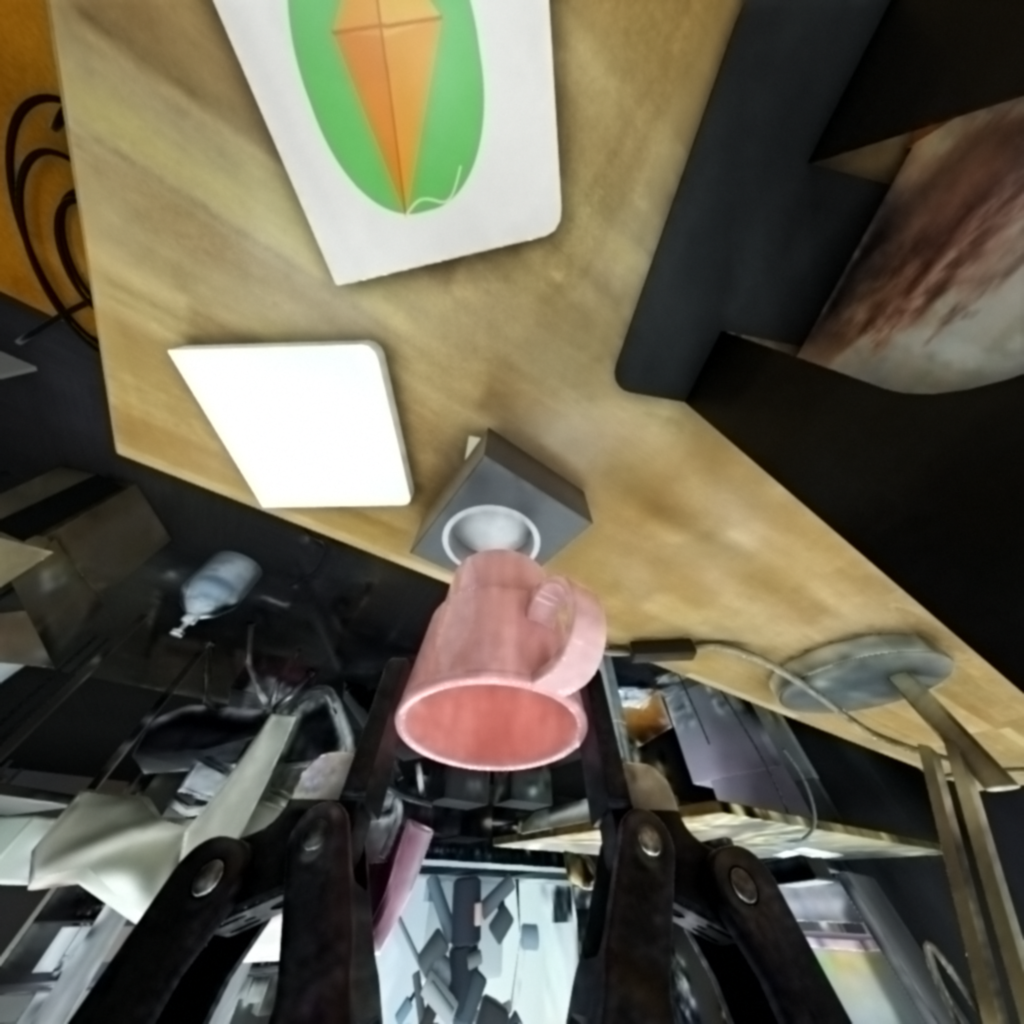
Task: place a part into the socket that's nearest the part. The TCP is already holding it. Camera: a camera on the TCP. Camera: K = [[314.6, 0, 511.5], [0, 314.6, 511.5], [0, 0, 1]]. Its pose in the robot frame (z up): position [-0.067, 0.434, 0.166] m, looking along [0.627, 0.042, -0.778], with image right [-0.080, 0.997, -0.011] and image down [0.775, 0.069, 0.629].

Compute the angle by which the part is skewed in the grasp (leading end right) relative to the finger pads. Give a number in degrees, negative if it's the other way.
0.4

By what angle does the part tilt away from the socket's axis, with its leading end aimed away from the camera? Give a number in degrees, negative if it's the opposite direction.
6.4

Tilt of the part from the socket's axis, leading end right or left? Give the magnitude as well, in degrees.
right, 0.6°

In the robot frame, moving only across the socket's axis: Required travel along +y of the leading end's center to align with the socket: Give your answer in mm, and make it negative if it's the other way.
-6

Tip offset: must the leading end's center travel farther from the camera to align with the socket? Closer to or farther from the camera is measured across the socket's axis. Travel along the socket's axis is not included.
yes

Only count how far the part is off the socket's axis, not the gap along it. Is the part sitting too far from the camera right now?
No

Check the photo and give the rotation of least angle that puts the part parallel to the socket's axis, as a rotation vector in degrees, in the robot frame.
[-1, 6, 0]

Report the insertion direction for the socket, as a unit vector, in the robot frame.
[0.00, 0.00, -1.00]

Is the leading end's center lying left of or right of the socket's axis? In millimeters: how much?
right, 6 mm

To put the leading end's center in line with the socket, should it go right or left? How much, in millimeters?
left, 6 mm
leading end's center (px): (500, 584)
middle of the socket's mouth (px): (491, 543)
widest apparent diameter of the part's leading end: 94 px
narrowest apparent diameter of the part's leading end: 68 px
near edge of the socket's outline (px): (493, 510)
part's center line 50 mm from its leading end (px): (494, 684)
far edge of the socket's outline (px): (489, 571)
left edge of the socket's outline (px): (447, 540)
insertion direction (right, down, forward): [0.01, -0.63, 0.78]
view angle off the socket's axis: 44.9°
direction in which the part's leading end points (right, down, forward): [0.01, -0.54, 0.84]
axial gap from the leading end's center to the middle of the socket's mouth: 35 mm
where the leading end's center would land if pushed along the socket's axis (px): (502, 536)
